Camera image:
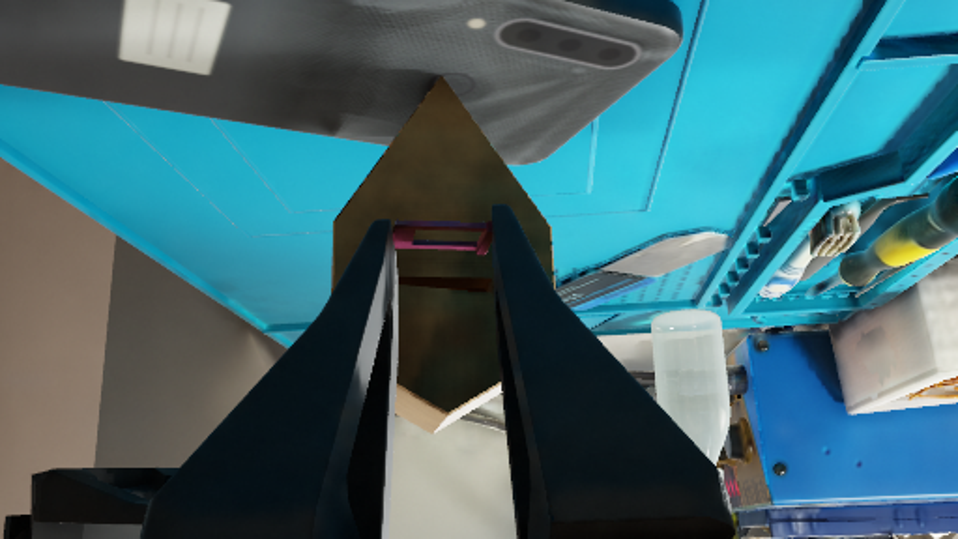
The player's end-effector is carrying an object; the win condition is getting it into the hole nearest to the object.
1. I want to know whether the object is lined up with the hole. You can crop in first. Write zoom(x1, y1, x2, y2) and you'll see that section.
zoom(350, 180, 540, 370)
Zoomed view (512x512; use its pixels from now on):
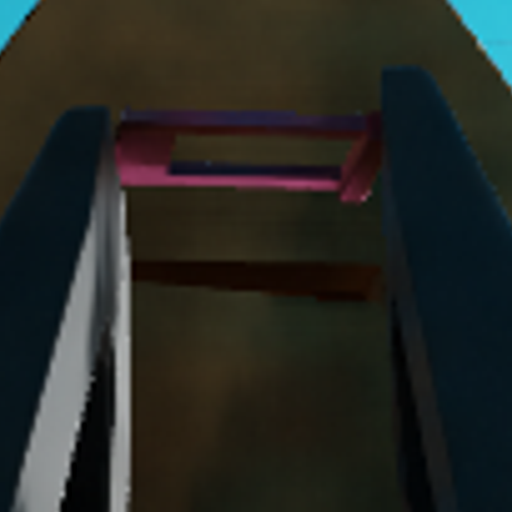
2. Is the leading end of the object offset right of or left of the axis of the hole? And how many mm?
Left, 4.0 mm
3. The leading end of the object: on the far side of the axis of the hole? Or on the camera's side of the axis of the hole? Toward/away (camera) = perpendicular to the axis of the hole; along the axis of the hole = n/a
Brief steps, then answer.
Leading end at (236, 187), hole at (258, 281)
Gap along the axis ≈ 11.1 mm
Pushed straight in, it lands at (220, 233)
Its miss has a component of 31.5 px away from the camera
Scale that way ≈ 12.27 px/mm
Offset = 31.5 / 12.27 = 2.6 mm
So: Far side
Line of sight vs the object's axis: 21°
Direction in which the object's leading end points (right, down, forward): [-0.17, 0.31, 0.94]
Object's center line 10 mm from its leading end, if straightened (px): (253, 140)
